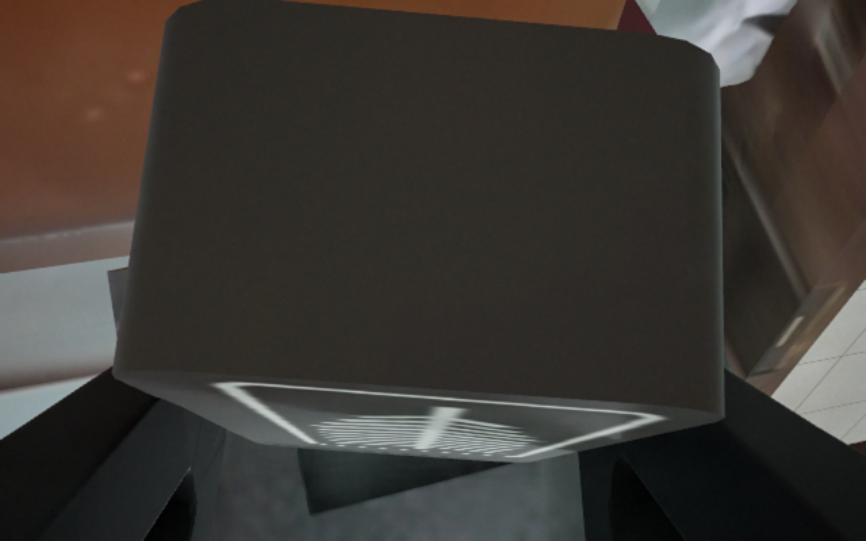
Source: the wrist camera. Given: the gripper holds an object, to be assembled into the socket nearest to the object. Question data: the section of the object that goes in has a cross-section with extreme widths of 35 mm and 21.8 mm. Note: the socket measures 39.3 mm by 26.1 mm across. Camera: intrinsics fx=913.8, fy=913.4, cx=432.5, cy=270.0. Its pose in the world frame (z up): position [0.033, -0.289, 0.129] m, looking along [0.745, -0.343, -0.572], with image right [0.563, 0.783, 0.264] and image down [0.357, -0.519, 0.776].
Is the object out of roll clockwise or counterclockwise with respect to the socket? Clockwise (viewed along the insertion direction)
clockwise

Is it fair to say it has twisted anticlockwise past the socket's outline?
No

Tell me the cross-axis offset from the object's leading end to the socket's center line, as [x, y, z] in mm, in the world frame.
[2.7, 2.7, 1.9]

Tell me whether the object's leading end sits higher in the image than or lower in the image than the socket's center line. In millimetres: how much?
higher, 1 mm

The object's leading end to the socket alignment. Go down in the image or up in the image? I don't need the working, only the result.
down

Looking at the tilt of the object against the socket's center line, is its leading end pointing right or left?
right

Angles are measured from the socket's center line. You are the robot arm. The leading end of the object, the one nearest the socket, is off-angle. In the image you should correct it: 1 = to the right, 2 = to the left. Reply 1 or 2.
2

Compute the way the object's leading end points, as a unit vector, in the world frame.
[0.78, -0.50, -0.38]

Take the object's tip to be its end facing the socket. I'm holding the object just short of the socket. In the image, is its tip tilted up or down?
Up

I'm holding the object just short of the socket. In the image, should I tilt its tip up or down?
Down

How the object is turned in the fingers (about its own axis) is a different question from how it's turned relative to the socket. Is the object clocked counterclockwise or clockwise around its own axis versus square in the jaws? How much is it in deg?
clockwise, 1°
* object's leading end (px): [400, 373]
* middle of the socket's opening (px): [429, 385]
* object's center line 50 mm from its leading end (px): [408, 292]
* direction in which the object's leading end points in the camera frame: [-0.05, 0.24, 0.97]

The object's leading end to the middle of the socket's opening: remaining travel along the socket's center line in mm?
Hard to tell when looking along the axis: roughly 0 to 12 mm. A look from the side would settle it.
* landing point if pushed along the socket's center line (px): [399, 378]
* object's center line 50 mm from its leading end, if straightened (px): [429, 223]
